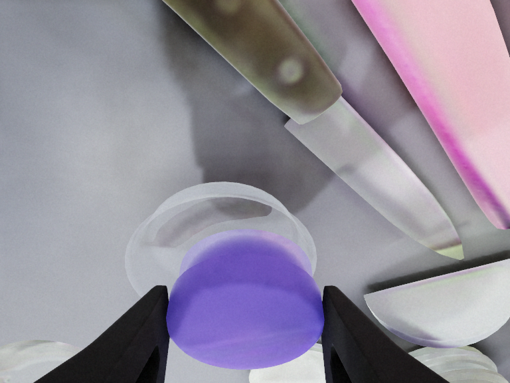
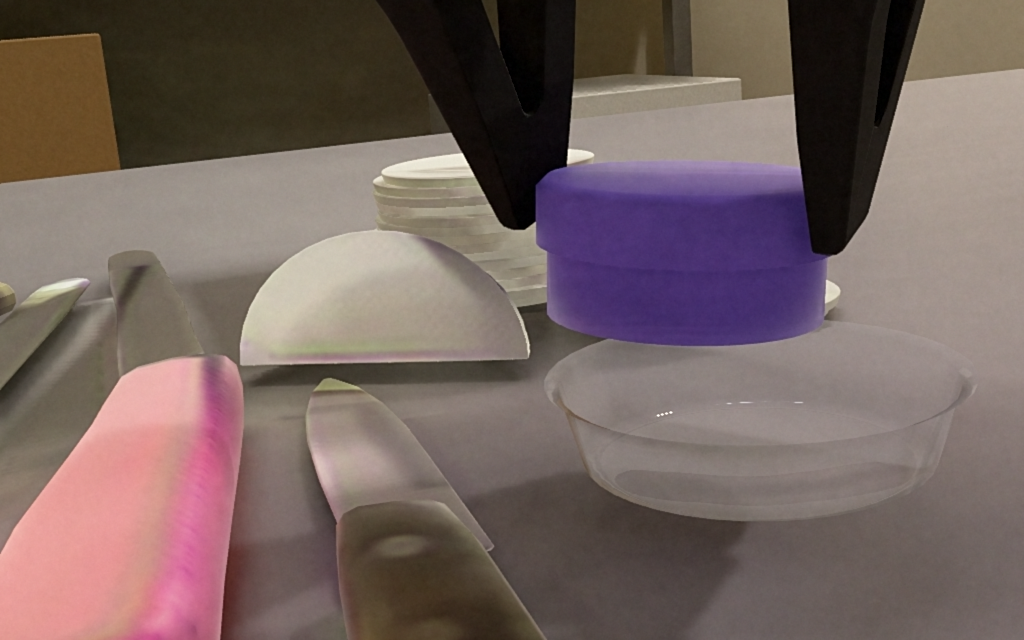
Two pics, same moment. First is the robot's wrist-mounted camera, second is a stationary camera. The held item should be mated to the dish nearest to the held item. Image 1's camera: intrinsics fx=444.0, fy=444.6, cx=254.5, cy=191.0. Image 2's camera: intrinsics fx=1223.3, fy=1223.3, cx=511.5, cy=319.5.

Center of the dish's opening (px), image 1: (222, 267)
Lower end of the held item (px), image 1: (246, 274)
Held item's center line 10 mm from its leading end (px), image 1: (245, 304)
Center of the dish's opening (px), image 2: (754, 373)
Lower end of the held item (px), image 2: (683, 311)
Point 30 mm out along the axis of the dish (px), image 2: (748, 163)
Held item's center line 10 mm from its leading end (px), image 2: (685, 239)
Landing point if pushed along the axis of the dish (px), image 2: (686, 386)
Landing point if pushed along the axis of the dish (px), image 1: (244, 247)
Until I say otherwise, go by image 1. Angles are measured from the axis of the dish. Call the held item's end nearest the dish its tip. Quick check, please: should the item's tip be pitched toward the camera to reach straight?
No
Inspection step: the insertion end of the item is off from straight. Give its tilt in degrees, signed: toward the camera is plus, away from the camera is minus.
2.4°
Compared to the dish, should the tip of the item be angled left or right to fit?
Left.
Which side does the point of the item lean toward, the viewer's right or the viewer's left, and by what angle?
The viewer's right, 3.2°
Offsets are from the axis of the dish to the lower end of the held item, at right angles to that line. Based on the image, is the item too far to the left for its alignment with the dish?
No
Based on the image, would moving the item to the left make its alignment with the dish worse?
No
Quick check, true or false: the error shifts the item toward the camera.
True
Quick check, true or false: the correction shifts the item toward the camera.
False
